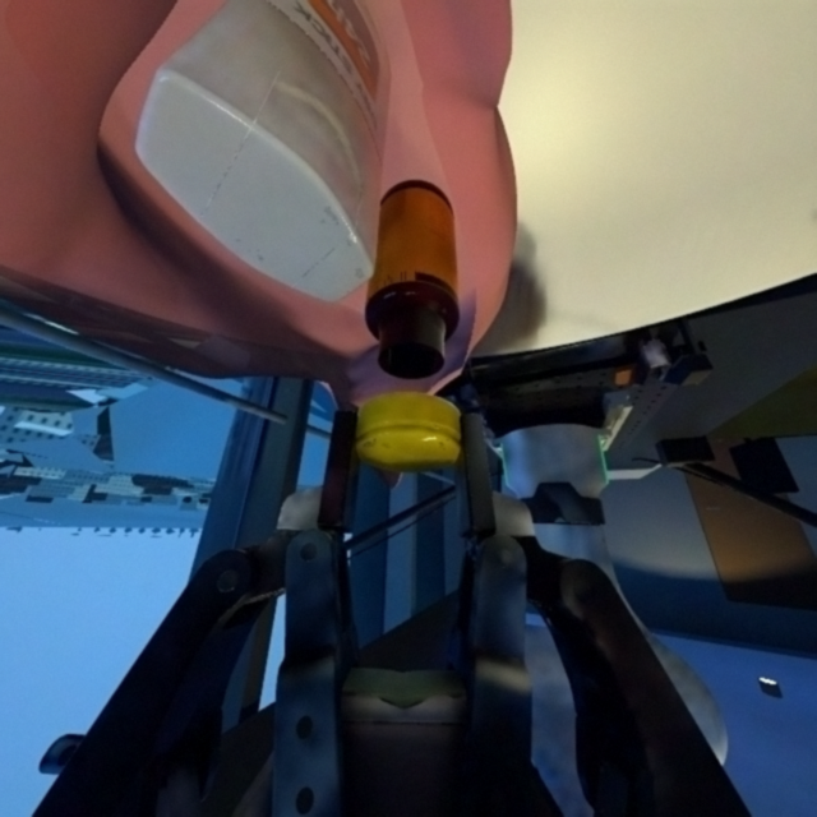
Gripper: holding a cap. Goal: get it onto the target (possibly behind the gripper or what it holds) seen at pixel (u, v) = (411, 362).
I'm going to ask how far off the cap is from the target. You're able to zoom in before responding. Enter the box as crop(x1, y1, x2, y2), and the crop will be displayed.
crop(340, 270, 580, 510)
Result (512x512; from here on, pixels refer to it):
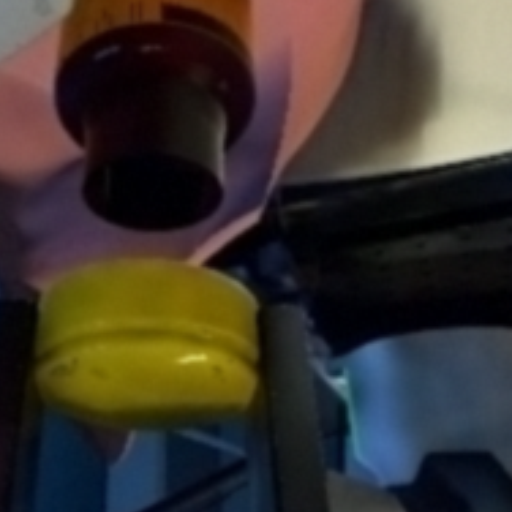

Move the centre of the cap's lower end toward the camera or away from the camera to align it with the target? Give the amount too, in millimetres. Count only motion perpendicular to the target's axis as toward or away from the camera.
away, 12 mm

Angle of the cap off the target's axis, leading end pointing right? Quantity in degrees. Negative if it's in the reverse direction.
0

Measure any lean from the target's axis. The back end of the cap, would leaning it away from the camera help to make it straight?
Yes

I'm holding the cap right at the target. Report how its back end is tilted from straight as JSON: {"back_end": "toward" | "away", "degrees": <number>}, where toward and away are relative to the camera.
{"back_end": "toward", "degrees": 7}

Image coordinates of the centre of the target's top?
x=152, y=196

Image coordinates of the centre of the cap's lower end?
x=148, y=320

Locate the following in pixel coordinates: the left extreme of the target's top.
x=81, y=195

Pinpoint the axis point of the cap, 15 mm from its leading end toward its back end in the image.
x=145, y=398

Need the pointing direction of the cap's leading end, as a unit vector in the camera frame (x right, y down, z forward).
[0.03, -0.86, 0.51]

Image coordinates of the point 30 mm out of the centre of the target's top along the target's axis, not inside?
x=149, y=321

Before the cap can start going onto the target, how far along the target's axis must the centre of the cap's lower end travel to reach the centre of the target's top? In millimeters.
34 mm

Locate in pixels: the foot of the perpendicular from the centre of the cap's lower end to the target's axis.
x=148, y=341

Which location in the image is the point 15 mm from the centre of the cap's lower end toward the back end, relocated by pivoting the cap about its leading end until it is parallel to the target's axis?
x=146, y=401

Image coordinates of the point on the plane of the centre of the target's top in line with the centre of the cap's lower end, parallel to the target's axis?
x=152, y=165
